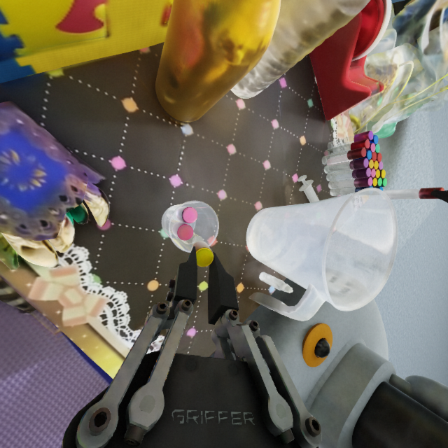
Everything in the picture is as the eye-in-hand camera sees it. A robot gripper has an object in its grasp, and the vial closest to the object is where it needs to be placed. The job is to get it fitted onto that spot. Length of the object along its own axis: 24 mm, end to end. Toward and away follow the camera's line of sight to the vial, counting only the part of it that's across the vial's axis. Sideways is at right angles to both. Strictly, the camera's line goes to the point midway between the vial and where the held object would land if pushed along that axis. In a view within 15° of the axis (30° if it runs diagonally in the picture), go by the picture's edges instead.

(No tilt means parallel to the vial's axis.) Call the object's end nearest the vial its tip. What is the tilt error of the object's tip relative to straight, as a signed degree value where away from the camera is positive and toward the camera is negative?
+10.0°
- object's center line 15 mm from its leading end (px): x=202, y=254
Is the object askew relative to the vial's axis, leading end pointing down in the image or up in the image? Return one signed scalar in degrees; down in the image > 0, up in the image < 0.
-9.1
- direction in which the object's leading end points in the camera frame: [-0.25, -0.14, 0.96]
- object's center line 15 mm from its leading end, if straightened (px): x=206, y=253
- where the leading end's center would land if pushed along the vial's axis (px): x=192, y=245
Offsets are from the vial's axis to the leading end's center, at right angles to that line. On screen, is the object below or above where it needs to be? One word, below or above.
below
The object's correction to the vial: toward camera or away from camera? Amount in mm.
Away from camera, 3.3 mm.
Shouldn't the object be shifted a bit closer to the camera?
No
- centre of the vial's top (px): x=197, y=241
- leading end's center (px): x=200, y=249
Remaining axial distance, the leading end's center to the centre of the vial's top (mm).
Unclear from this far: probably 18 to 40 mm. A closer look would help.
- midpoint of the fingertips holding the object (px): x=202, y=250
